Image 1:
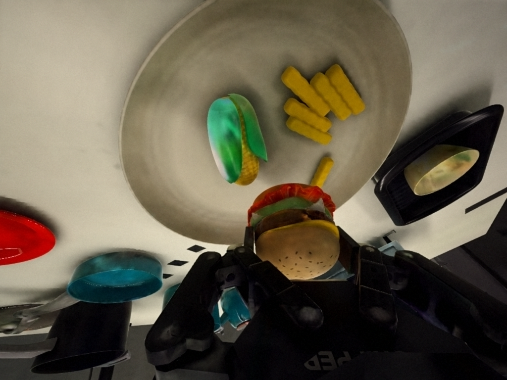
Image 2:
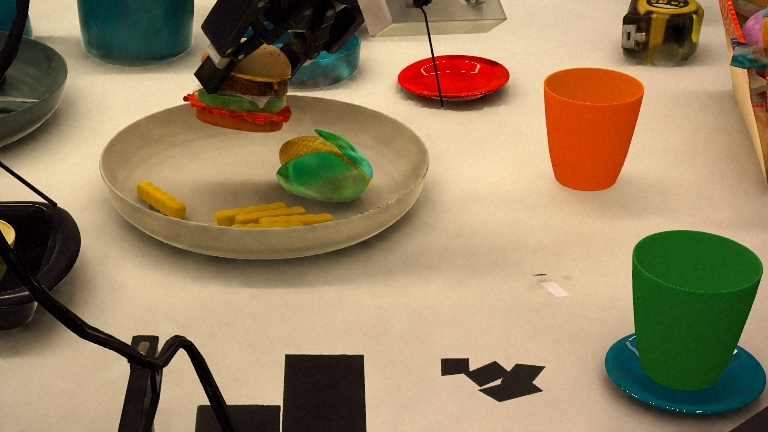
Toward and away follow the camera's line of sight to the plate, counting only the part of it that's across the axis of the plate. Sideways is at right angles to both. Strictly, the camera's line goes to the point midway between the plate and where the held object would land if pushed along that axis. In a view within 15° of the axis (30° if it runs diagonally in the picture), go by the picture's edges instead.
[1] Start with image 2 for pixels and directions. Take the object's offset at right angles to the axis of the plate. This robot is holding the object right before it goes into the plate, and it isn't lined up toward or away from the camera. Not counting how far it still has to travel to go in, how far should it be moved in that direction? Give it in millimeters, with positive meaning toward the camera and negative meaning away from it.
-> +14 mm
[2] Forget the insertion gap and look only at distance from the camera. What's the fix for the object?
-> Move it toward the camera.
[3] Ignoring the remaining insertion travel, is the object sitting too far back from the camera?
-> Yes.
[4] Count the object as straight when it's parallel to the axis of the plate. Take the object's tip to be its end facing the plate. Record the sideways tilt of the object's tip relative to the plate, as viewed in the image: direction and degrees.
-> Left, 8°
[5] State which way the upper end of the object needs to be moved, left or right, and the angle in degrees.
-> Left, 8 degrees
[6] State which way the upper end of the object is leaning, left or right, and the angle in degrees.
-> Right, 8 degrees
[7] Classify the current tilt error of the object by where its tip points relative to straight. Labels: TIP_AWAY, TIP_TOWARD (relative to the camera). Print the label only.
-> TIP_TOWARD
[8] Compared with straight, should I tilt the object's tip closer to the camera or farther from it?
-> Farther from the camera.
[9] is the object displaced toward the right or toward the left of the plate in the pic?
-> toward the left
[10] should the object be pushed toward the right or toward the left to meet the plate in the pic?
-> toward the right
